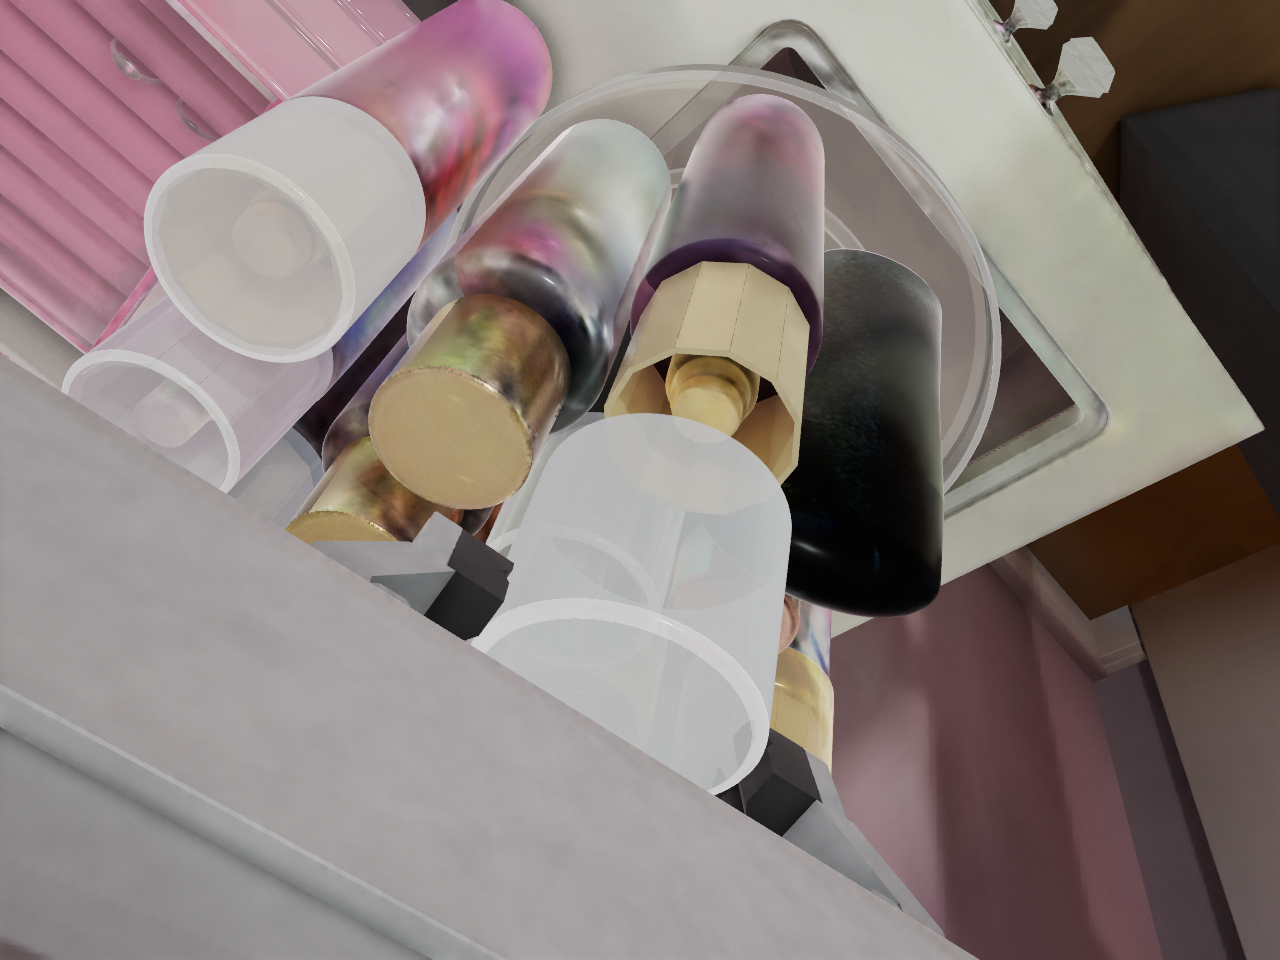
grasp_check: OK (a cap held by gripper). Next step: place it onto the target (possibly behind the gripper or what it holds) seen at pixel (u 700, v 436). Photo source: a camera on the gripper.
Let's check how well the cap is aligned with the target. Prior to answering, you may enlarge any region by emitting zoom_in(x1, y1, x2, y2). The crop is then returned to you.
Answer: zoom_in(420, 290, 960, 830)
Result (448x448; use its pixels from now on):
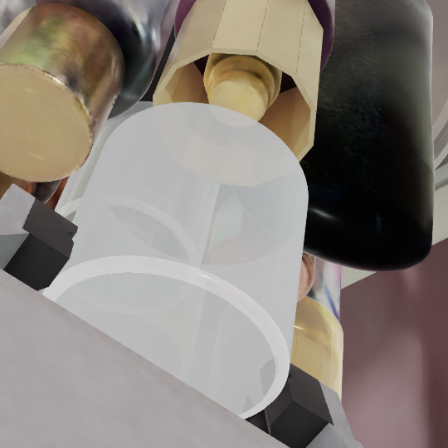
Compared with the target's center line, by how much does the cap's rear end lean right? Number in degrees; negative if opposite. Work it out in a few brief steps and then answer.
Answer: Leading end at (201, 189)
30 mm back along its center line: (173, 287)
If it were straight, that would be at (176, 282)
The difference has a component of 1.6 px left
At about 5.01 px/mm, that's 1.6 / 5.01 = 0.3 mm
Its rear end leans asin(0.3 / 30) = 1° that way, so its leading end points right
Answer: -1
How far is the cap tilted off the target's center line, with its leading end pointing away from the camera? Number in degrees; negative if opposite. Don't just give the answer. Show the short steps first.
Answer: If it were straight, the cap would be seen about 40° from end-on
It's seen about 43° from end-on
Its rear end leans 43 - 40 = 3° away from the camera, so its leading end points towards the camera
Answer: -3
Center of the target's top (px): (232, 121)
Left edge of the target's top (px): (152, 101)
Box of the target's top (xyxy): [153, 48, 315, 185]
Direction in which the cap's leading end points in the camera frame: [0.20, -0.62, 0.76]
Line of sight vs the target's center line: 34°
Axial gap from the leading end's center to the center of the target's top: 29.1 mm
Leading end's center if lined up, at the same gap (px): (216, 191)
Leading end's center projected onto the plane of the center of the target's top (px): (219, 120)
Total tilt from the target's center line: 3°
